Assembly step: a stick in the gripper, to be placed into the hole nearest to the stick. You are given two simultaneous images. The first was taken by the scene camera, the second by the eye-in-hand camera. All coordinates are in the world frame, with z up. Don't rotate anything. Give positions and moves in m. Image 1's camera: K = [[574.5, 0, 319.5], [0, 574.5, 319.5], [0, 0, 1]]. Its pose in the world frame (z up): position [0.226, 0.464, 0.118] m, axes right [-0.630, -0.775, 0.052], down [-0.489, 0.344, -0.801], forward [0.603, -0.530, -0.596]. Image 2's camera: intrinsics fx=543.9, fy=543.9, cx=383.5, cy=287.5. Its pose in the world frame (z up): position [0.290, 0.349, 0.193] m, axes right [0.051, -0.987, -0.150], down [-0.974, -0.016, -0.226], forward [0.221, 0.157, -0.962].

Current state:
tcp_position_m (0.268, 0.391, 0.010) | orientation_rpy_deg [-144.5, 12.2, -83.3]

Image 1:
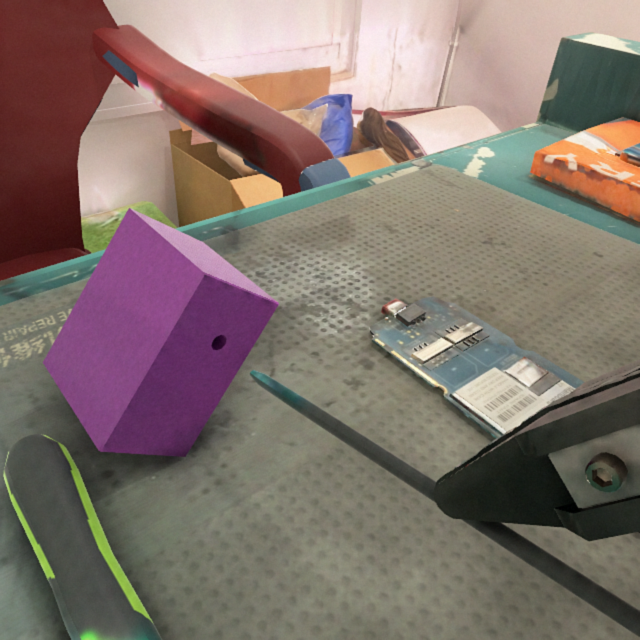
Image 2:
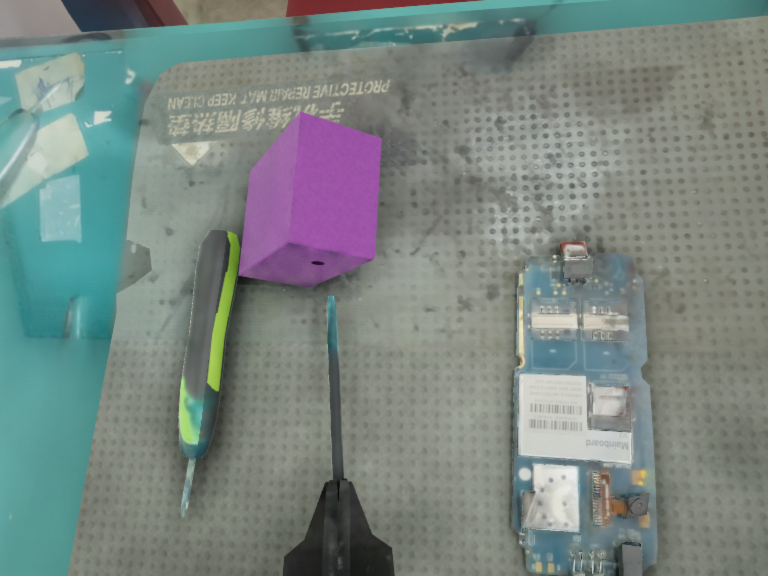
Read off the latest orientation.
[-144.5, 12.2, -83.3]

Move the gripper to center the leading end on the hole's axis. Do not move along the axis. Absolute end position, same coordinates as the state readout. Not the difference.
(0.268, 0.395, 0.016)

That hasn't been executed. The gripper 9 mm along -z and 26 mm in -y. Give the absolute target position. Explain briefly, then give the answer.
Now at (0.268, 0.391, 0.010)
Move by (0.000, -0.026, -0.009)
x: 0.268 + 0.000 = 0.268
y: 0.391 - 0.026 = 0.365
z: 0.010 - 0.009 = 0.001
Final answer: (0.268, 0.365, 0.001)
